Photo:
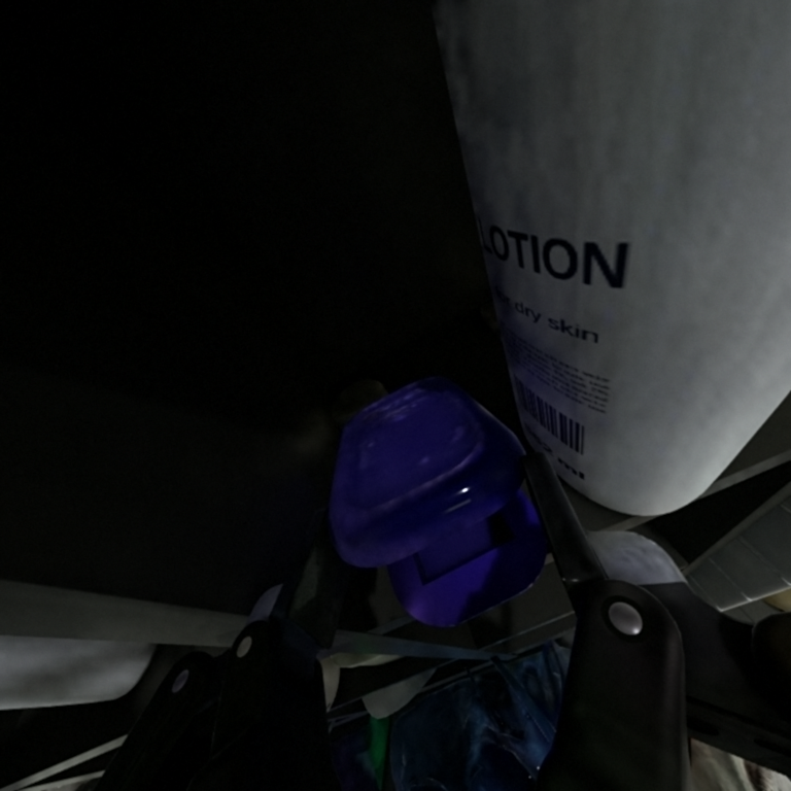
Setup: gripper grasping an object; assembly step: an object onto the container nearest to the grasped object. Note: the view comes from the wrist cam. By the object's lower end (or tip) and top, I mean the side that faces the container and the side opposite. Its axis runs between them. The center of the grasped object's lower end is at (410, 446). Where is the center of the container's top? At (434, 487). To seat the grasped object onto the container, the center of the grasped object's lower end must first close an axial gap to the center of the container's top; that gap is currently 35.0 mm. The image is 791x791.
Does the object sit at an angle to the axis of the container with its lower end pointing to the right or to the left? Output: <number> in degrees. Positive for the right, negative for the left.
5

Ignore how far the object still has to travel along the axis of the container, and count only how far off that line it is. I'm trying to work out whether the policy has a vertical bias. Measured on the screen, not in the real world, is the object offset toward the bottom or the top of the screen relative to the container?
Top

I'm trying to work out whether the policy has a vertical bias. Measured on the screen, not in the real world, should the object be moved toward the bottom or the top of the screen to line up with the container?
Bottom

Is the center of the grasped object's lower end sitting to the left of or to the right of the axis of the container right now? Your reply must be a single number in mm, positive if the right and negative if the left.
1

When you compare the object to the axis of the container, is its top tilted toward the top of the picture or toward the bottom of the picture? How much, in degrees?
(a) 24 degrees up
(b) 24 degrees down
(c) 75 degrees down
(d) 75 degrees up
a

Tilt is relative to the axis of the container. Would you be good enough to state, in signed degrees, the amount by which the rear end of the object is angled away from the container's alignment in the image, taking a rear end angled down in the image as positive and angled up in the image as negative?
-24°
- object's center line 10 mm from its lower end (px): (400, 428)
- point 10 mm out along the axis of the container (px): (427, 479)
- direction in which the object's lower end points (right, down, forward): [0.45, 0.84, 0.31]
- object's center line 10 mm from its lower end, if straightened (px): (401, 434)
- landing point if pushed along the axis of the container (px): (434, 479)
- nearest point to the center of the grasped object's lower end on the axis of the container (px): (409, 455)
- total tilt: 24 degrees
